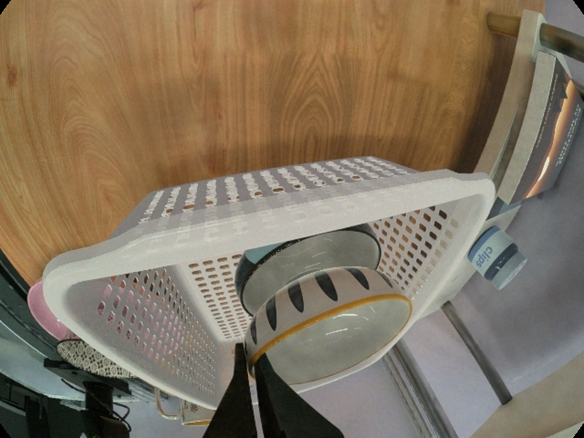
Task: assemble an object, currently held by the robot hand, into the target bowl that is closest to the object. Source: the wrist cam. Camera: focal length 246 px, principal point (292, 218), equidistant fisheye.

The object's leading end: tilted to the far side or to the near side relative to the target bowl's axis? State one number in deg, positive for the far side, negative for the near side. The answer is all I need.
4

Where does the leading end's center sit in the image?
(309, 291)

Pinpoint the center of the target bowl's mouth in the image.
(315, 285)

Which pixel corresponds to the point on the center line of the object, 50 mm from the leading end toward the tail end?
(335, 349)

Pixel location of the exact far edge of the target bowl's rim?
(327, 311)

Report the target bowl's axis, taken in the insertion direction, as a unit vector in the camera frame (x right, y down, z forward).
[-0.31, -0.62, 0.72]

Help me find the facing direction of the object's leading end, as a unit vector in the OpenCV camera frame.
[-0.28, -0.56, 0.78]

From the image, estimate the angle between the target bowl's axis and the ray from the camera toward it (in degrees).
60°

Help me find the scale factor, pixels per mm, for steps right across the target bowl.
1.3

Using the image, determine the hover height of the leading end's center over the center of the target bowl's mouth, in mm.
3.2 mm
